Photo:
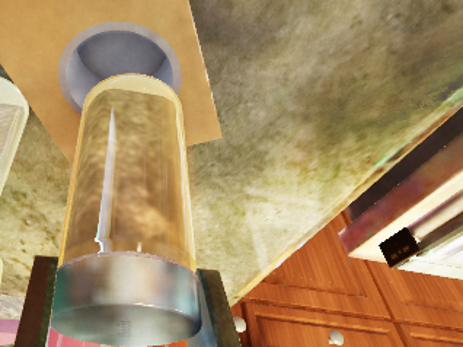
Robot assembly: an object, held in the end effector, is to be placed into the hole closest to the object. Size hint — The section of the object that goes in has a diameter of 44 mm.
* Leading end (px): (132, 110)
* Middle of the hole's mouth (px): (119, 81)
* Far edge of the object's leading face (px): (130, 142)
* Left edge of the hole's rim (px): (65, 78)
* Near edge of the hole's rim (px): (121, 30)
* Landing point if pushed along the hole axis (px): (132, 105)
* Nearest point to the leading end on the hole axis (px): (119, 86)

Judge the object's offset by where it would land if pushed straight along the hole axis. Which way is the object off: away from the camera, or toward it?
away

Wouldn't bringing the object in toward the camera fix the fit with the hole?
Yes

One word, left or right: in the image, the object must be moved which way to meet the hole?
left

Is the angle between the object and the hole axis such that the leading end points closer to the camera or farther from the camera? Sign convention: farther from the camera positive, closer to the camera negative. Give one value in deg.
-4.9

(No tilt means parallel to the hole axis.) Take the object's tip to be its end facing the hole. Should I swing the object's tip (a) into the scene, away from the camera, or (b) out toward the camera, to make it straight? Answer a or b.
a
